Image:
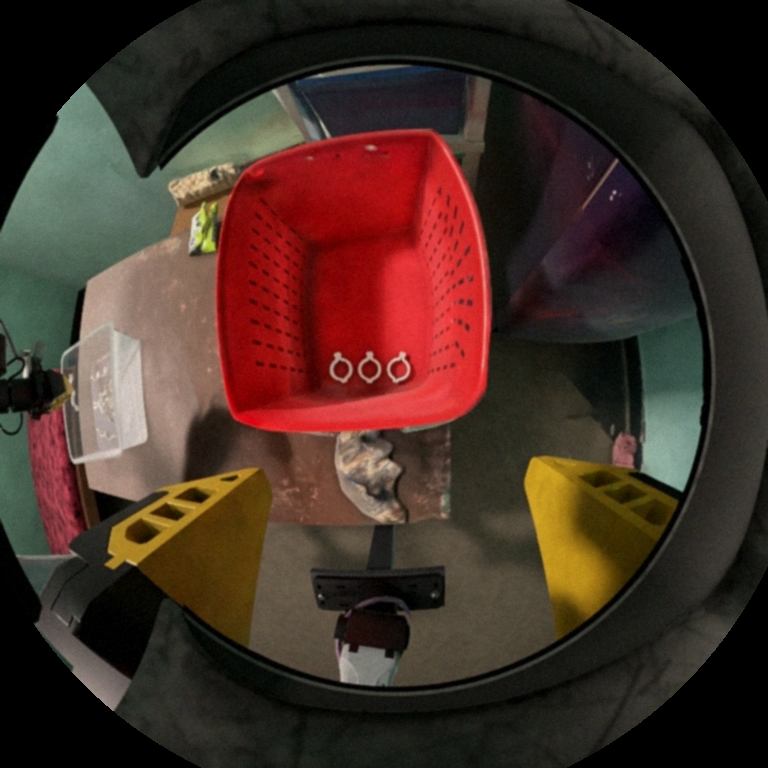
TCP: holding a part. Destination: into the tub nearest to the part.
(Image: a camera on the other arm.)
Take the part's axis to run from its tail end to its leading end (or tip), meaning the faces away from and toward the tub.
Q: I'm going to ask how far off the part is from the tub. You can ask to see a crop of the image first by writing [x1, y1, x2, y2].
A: [0, 240, 270, 510]
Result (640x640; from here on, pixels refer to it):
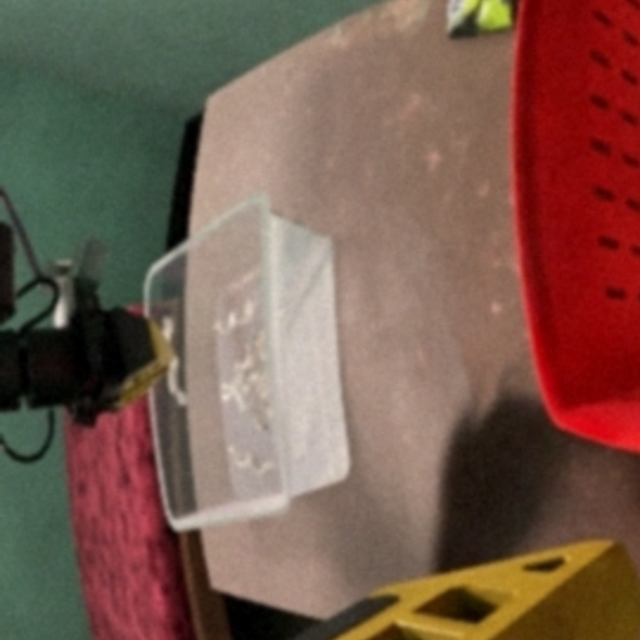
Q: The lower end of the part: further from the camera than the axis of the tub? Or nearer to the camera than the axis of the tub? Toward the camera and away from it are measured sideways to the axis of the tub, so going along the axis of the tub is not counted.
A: Further
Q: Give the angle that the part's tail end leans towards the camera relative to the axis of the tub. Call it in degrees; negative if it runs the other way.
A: -3
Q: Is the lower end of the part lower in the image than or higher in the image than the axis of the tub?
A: Higher
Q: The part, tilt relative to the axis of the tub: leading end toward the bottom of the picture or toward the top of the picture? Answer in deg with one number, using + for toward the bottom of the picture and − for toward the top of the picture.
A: -2
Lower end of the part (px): [175, 363]
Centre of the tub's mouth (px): [200, 373]
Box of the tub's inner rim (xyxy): [146, 194, 289, 522]
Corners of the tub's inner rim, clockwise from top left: [146, 277], [261, 194], [289, 501], [171, 522]
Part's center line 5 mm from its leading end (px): [171, 363]
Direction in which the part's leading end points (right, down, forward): [0.10, -0.02, 0.99]
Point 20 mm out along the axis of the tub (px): [181, 373]
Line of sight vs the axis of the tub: 62°
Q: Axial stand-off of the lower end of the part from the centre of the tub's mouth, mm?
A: Can't tell exactly at this size: probably 0 to 28 mm. A closer look would settle it.
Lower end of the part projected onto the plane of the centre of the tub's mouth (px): [182, 363]
